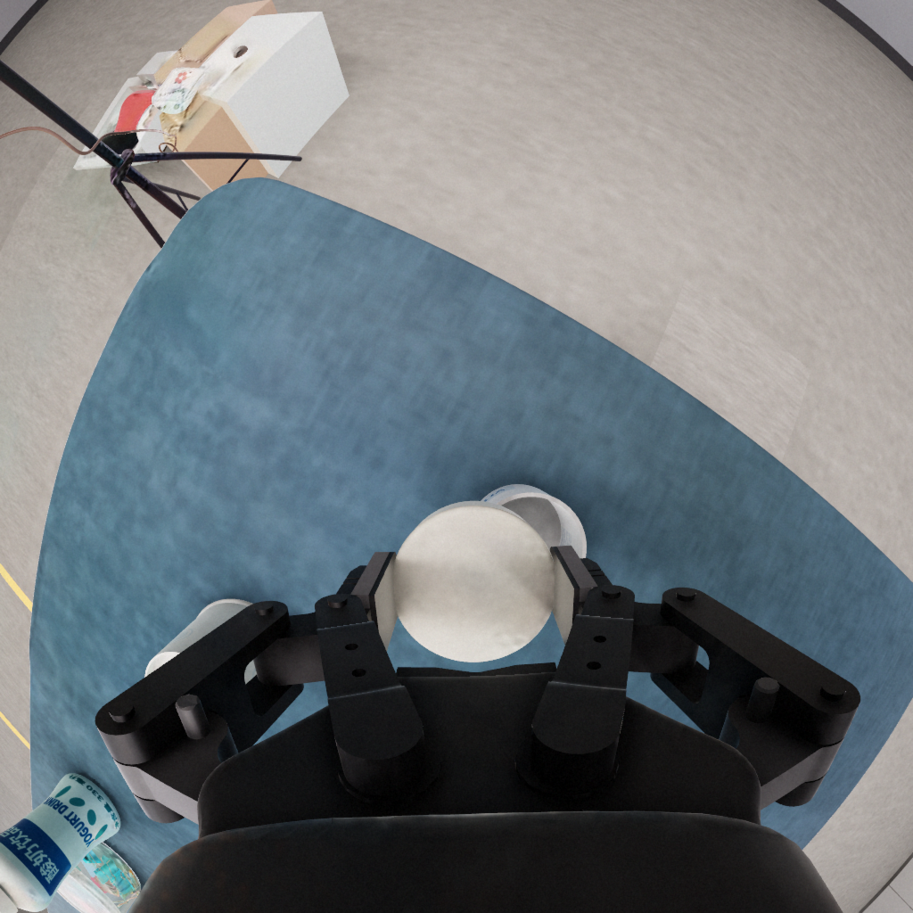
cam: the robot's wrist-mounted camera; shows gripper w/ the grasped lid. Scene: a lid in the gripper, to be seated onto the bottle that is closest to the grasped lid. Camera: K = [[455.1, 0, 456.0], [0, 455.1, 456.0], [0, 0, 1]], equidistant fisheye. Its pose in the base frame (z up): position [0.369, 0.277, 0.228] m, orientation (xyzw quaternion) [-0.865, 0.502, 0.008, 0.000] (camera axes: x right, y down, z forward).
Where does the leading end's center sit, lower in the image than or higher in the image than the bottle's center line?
Lower
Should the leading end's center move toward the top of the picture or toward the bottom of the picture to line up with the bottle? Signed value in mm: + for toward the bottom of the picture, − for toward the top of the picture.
-3.2
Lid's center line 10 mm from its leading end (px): (473, 580)
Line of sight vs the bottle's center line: 15°
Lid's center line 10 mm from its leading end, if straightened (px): (474, 580)
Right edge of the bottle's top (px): (587, 549)
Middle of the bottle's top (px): (529, 551)
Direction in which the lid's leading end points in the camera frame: [0.03, -0.03, 1.00]
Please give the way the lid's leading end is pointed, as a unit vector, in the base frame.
[0.03, 0.00, -1.00]
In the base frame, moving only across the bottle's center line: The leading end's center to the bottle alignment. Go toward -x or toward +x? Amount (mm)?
14.4 mm +x
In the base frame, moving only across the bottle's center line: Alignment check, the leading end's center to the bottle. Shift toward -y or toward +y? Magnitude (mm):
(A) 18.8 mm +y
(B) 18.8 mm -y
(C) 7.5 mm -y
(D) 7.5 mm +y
B
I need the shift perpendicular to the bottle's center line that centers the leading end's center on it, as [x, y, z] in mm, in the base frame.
[14.4, -18.8, 0.0]
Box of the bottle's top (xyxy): [470, 492, 586, 606]
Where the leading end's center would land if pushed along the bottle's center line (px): (472, 559)
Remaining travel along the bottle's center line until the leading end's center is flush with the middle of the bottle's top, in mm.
Can't tell exactly from nearly end-on: probably 8 to 28 mm. A look from the side would settle it.
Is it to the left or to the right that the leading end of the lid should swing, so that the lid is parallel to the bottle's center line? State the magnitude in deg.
1° left
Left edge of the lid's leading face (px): (400, 571)
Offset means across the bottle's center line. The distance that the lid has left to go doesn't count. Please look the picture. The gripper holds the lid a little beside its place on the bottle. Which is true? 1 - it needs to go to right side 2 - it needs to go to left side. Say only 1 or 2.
1
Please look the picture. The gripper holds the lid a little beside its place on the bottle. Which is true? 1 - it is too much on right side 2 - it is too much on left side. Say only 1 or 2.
2
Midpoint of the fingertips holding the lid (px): (474, 580)
